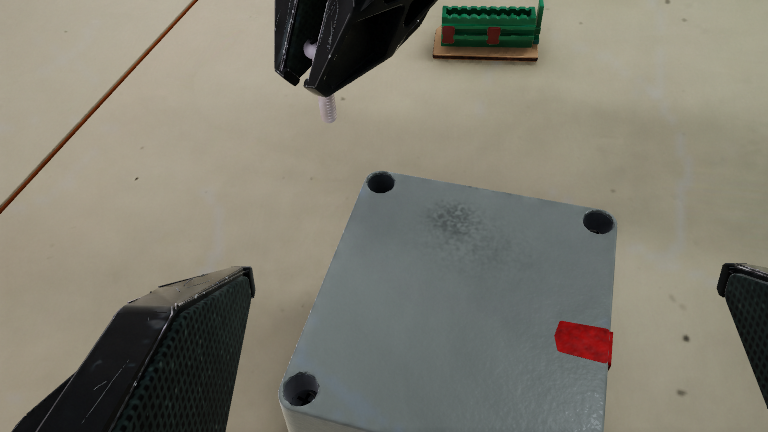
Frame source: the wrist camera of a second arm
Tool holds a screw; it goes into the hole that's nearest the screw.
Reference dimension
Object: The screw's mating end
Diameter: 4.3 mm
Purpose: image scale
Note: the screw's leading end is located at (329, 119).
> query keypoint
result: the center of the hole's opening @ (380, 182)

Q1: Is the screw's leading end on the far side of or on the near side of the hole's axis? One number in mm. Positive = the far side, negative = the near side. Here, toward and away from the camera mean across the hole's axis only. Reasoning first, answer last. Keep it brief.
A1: Leading end at (329, 119), hole at (380, 182)
Gap along the axis ≈ 29.1 mm
Pushed straight in, it lands at (340, 193)
Its miss has a component of 6.6 px to the near side
Scale that way ≈ 2.48 px/mm
Offset = 6.6 / 2.48 = 2.7 mm
Answer: -2.7

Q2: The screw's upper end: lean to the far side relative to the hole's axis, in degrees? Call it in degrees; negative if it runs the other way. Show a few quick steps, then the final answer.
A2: If it were straight, the screw would be seen about 49° from end-on
It's seen about 50° from end-on
Its upper end leans 50 - 49 = 1° to the far side, so its leading end points to the near side
Answer: 1
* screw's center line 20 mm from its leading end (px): (320, 54)
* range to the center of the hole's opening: 18.8 cm
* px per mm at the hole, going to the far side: 2.5
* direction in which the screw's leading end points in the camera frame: [0.04, 0.65, 0.76]
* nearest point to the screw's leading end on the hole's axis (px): (375, 107)
